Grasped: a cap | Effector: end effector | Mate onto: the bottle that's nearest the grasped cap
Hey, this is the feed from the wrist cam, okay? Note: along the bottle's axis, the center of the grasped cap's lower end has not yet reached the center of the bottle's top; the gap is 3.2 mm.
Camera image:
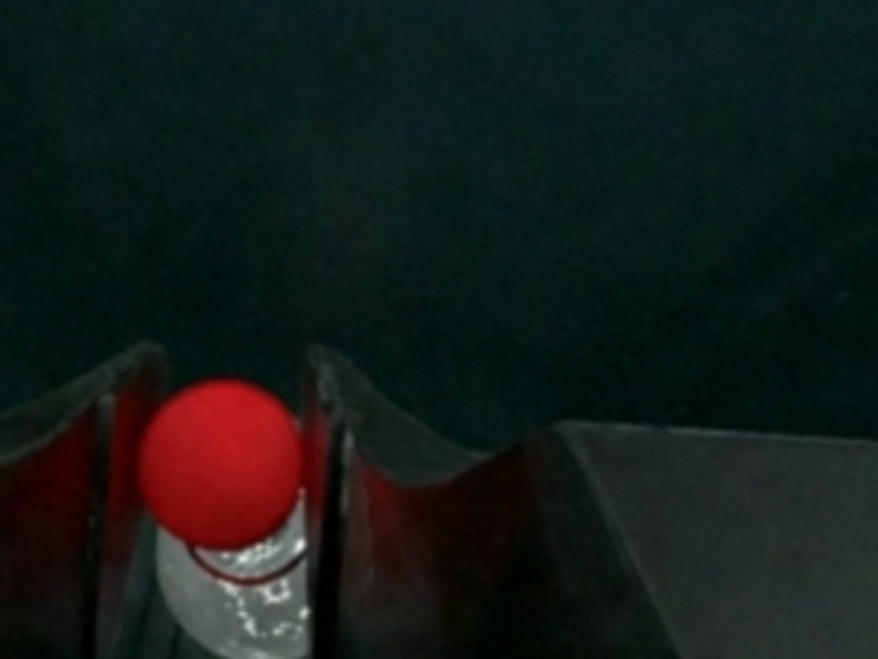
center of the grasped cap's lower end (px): x=226, y=471
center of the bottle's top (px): x=244, y=498
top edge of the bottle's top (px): x=245, y=439
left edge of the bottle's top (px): x=183, y=498
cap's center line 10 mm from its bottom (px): x=222, y=464
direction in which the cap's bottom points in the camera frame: [0.01, 0.31, 0.95]
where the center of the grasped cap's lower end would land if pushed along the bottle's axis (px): x=228, y=474
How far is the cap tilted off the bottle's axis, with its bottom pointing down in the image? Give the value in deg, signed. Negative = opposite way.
-7
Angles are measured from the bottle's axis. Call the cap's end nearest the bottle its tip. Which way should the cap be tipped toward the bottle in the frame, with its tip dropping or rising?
dropping
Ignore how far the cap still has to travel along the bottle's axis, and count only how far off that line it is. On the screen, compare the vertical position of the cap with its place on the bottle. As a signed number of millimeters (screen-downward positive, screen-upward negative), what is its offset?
-4.9 mm
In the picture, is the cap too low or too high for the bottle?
It's too high in the picture.
